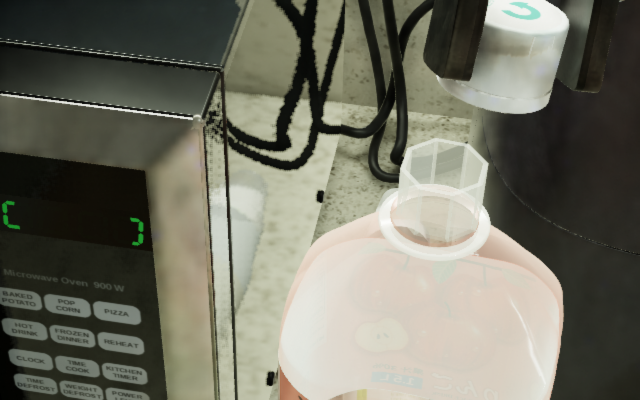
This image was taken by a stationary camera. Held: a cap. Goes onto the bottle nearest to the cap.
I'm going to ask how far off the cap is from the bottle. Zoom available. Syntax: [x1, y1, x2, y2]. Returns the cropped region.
[330, 0, 640, 310]
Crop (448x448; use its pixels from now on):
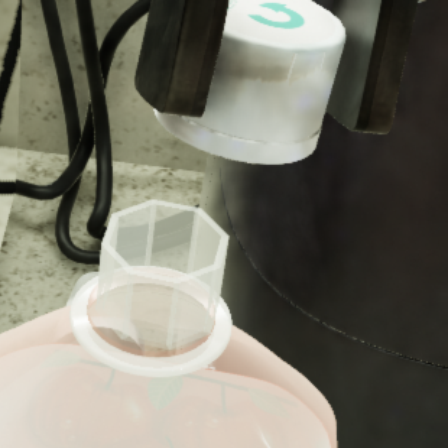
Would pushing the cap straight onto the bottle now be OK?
No. Tilt the cap's upper end 6.8° left and 11.8° toward the camera, pivoting on its leading end. Shift the cap 10 mm left and 4 mm toward the camera. Then push it straight on.
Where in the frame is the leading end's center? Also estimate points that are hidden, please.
(234, 125)
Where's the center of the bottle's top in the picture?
(166, 240)
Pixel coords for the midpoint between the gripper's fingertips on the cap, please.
(259, 113)
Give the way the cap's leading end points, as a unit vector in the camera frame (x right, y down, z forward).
[-0.17, 0.84, 0.52]
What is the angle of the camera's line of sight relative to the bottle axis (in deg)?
49.8°
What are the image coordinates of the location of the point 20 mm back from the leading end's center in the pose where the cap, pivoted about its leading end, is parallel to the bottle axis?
(247, 36)
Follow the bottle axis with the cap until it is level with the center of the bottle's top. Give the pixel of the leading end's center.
(219, 232)
